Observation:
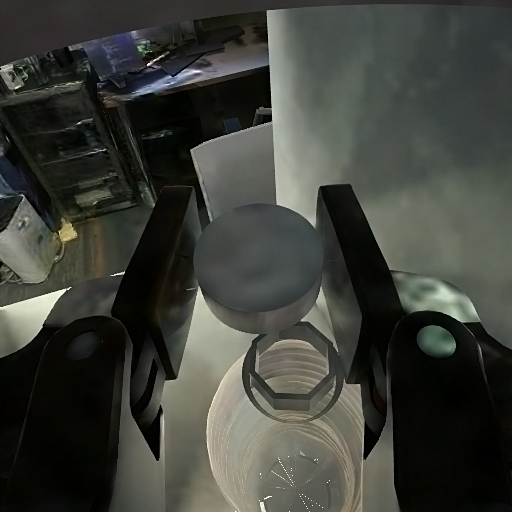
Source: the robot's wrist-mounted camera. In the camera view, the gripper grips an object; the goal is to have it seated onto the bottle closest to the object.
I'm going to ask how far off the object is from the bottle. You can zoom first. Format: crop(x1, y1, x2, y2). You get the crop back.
crop(140, 210, 380, 450)
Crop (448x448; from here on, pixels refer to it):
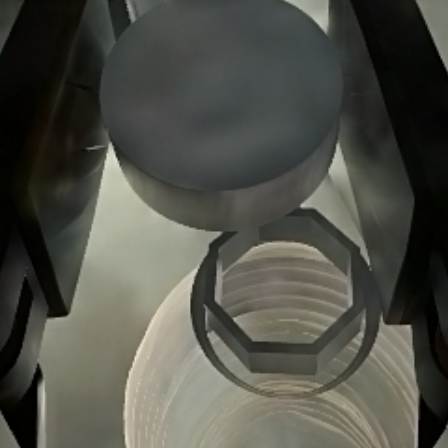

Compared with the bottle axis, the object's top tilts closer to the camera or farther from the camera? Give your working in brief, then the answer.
If it were straight, the object would be seen about 37° from end-on
It's seen about 30° from end-on
Its top leans 37 - 30 = 7° closer to the camera, so its leading end points farther from the camera
So: closer

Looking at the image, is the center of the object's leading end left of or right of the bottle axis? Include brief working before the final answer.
Leading end at [225, 127], bottle at [283, 275]
Gap along the axis ≈ 19.1 mm
Pushed straight on, it lands at [235, 206]
Its miss has a component of 41.3 px left
Scale that way ≈ 7.13 px/mm
Offset = 41.3 / 7.13 = 5.8 mm
So: left

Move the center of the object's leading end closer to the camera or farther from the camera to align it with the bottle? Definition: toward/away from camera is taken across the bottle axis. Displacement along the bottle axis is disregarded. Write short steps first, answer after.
Leading end at [225, 127], bottle at [283, 275]
Gap along the axis ≈ 19.1 mm
Pushed straight on, it lands at [235, 206]
Its miss has a component of 72.5 px farther from the camera
Scale that way ≈ 6.43 px/mm
Offset = 72.5 / 6.43 = 11.3 mm
So: closer

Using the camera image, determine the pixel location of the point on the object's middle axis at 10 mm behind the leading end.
[220, 83]

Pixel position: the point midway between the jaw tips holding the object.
[221, 13]

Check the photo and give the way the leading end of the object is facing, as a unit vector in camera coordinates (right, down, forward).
[0.07, 0.55, 0.84]

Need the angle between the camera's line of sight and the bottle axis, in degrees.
25 deg

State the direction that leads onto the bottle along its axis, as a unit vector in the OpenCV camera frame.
[0.09, 0.65, 0.76]

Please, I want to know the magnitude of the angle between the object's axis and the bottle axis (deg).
7 deg
